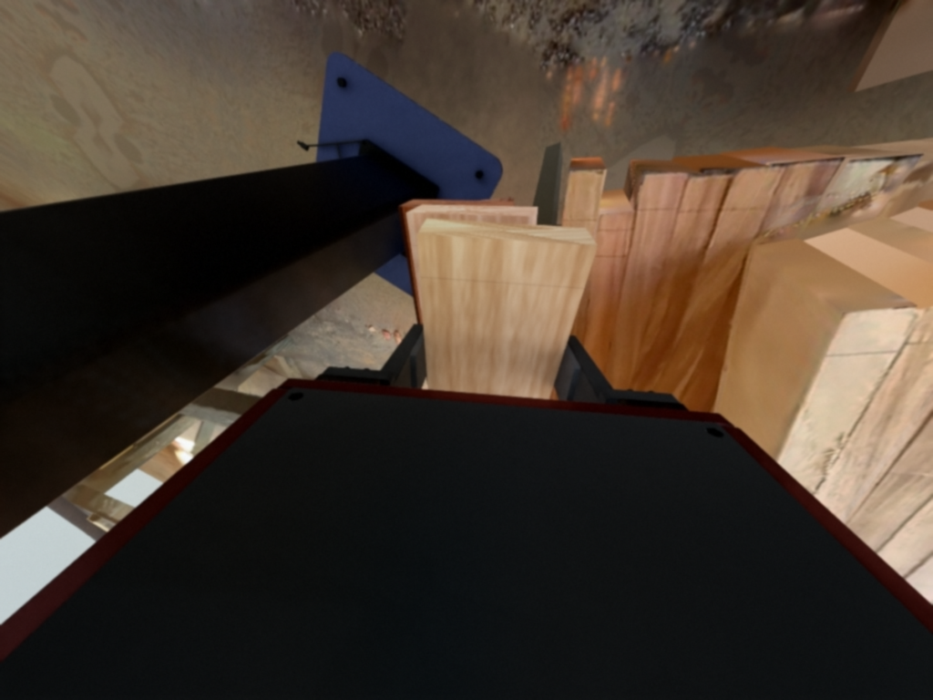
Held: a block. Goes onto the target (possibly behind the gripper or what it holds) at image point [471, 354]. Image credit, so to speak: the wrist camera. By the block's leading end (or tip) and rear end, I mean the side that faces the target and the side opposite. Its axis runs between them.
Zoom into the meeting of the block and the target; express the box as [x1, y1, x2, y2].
[260, 40, 740, 520]
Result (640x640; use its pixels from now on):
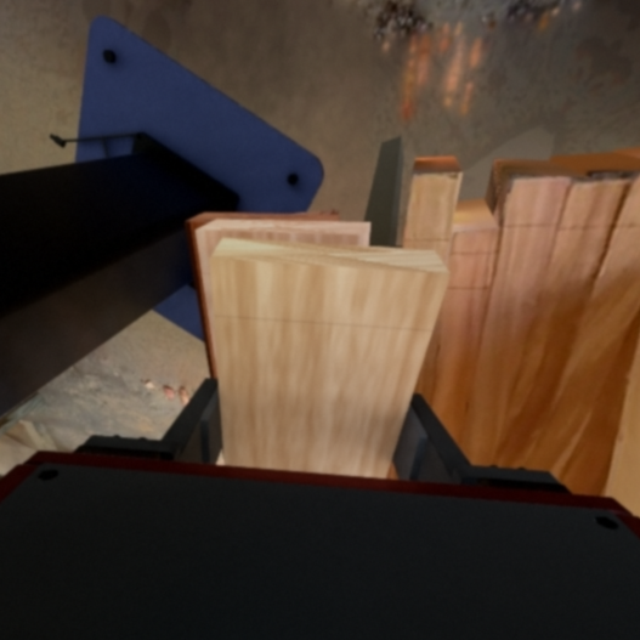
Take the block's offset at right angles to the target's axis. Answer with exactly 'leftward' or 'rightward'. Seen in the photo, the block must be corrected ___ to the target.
leftward
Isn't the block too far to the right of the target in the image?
Yes
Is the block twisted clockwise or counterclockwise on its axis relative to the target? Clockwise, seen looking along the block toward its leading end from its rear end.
Clockwise
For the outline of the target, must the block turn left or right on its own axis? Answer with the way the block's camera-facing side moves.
Left
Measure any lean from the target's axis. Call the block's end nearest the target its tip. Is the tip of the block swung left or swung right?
It's swung left.
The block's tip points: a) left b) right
a
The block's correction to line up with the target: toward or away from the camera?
Away
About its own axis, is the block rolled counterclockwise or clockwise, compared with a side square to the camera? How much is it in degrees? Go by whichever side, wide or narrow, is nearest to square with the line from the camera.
Clockwise, 3°
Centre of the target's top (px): (282, 419)
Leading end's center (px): (304, 445)
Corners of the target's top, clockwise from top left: (194, 229), (364, 234), (338, 542), (238, 518)
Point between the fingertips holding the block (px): (309, 415)
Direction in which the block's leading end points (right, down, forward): [0.08, -0.64, 0.77]
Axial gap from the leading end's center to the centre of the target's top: 22.0 mm
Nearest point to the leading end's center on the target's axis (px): (269, 444)
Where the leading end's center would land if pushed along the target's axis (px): (314, 420)
